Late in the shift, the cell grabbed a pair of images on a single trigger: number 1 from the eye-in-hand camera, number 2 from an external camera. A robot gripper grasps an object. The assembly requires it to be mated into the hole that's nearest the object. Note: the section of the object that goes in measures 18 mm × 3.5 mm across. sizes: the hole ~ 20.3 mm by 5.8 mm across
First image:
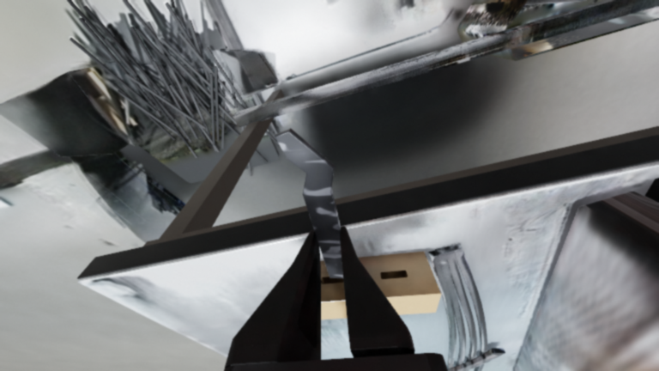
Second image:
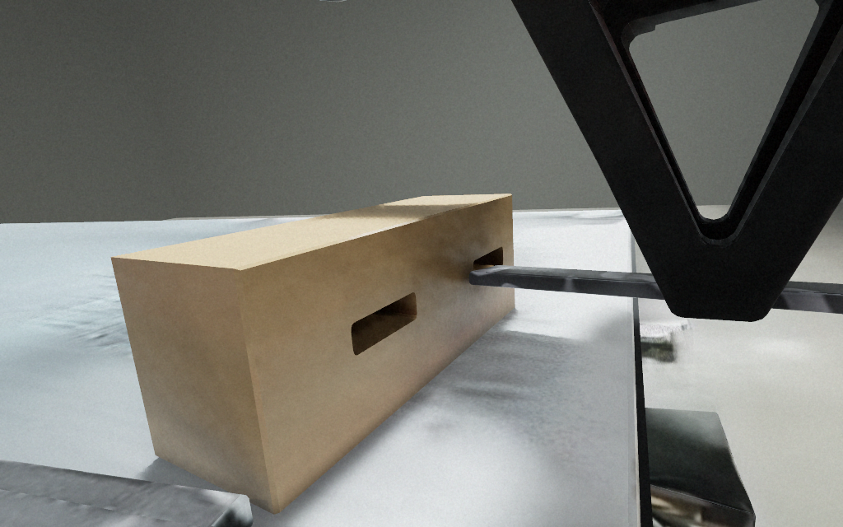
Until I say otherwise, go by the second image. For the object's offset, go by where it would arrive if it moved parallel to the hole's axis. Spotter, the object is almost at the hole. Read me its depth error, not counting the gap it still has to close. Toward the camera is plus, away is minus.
+5.4 mm
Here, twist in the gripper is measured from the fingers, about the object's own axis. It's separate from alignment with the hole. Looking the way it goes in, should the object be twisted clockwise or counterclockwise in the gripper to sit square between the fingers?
It should be twisted counterclockwise in the gripper.
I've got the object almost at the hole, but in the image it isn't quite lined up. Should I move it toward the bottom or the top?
top
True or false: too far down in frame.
True
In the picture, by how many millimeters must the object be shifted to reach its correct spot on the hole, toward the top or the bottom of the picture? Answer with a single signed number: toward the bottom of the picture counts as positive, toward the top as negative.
-3.0 mm
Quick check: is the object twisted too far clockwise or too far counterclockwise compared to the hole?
clockwise
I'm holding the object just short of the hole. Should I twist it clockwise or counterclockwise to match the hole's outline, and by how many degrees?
Counterclockwise, 8 degrees.
